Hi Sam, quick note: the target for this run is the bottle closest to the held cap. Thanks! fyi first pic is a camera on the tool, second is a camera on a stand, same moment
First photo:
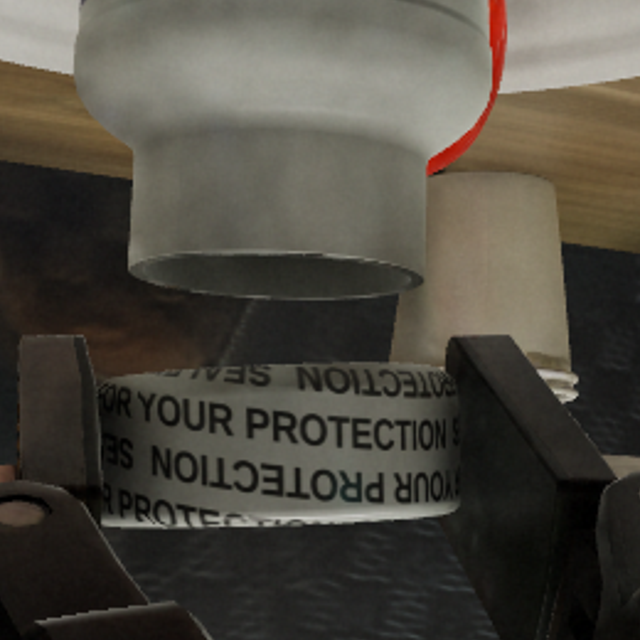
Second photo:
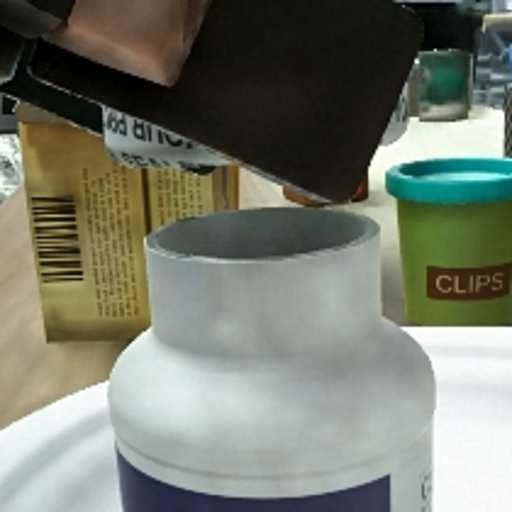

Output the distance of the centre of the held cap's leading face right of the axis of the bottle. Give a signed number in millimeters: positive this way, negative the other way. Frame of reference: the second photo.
0.0
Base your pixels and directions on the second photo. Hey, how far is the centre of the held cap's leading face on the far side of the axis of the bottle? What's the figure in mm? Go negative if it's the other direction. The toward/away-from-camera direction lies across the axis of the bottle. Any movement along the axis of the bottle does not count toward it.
-0.1
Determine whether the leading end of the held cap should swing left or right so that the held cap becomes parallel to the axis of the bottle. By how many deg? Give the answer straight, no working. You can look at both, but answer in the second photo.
Left, 1.1°
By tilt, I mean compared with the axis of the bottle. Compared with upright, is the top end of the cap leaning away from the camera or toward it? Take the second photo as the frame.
away
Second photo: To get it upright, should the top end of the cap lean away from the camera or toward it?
toward
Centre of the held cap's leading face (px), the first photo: [271, 376]
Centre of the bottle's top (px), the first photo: [276, 278]
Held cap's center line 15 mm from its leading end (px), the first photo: [274, 517]
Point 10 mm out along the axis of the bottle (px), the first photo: [271, 371]
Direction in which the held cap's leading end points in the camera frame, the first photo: [-0.01, -0.98, 0.20]
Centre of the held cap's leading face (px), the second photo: [256, 153]
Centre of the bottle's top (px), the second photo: [260, 230]
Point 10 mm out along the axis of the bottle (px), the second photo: [256, 157]
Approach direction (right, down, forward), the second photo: [0.08, 0.95, 0.29]
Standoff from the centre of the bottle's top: 10.6 mm
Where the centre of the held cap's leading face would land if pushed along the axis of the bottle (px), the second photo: [259, 230]
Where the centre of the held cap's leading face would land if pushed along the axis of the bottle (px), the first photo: [275, 278]
